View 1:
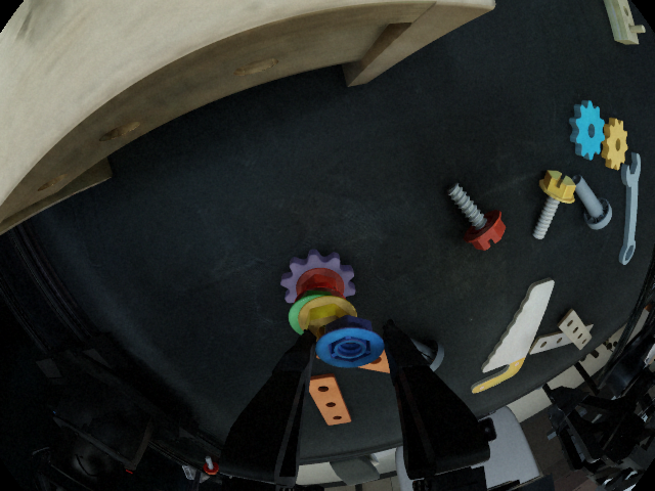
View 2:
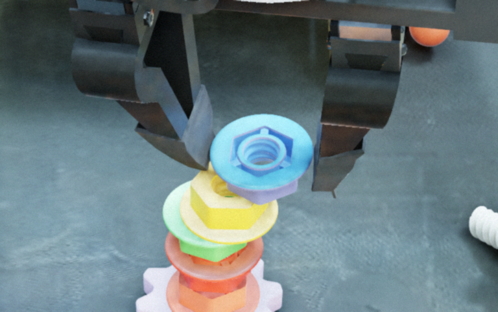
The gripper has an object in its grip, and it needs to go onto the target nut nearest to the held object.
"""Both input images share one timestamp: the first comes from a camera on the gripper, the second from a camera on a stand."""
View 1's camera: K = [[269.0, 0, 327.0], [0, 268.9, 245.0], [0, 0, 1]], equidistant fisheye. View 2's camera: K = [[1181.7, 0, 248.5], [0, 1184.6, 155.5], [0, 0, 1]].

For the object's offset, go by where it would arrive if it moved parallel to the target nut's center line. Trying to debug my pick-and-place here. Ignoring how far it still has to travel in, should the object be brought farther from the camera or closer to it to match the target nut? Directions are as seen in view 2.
Closer
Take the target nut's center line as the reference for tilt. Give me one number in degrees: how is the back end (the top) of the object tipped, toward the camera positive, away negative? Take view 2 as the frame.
+5°
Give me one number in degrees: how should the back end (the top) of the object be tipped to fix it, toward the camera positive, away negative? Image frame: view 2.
-5°
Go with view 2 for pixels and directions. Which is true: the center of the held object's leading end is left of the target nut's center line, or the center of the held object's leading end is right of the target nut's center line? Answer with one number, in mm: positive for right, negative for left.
11.4
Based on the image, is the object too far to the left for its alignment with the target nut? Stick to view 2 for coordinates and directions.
No
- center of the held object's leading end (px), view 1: (349, 331)
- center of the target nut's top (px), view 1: (328, 333)
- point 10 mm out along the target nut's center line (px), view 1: (329, 346)
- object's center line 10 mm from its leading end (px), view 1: (349, 346)
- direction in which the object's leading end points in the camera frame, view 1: [0.02, -0.54, 0.84]
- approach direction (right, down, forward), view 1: [-0.04, -0.44, 0.90]
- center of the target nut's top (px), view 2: (229, 183)
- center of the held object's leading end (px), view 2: (263, 175)
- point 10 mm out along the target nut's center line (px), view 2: (230, 161)
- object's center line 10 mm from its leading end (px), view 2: (261, 155)
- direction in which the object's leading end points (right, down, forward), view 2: [0.06, 0.68, 0.73]
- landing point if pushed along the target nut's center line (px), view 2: (262, 182)
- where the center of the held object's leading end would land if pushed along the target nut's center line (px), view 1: (348, 327)
